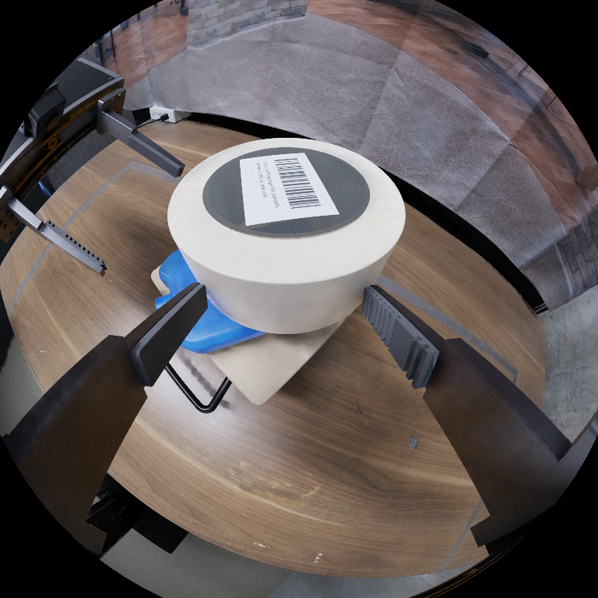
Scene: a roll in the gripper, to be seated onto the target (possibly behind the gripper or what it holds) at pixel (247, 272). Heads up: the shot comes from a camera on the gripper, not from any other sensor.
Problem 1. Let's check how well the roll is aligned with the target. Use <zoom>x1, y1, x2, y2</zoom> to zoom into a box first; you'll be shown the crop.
<zoom>80, 50, 430, 400</zoom>
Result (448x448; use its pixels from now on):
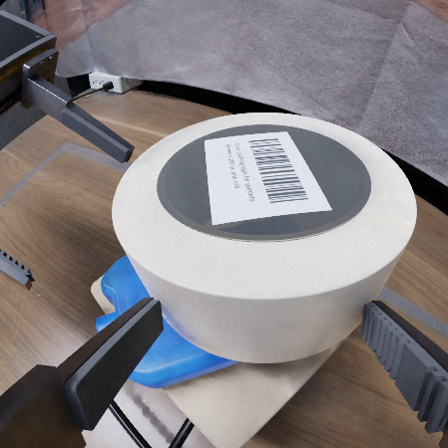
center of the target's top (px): (213, 284)
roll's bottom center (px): (264, 249)
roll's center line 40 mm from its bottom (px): (264, 183)
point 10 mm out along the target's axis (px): (213, 275)
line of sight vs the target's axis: 29 degrees
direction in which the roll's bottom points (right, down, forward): [-0.04, 0.47, 0.88]
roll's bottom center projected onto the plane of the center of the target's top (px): (258, 276)

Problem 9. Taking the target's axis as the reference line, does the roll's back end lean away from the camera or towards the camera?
away

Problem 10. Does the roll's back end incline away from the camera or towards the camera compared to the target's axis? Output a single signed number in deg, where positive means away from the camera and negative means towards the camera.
6

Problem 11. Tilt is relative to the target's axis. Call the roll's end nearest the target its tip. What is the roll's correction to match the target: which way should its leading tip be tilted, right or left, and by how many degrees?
Left, 7 degrees

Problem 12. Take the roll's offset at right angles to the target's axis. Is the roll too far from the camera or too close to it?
Too far from the camera, by 7 mm.
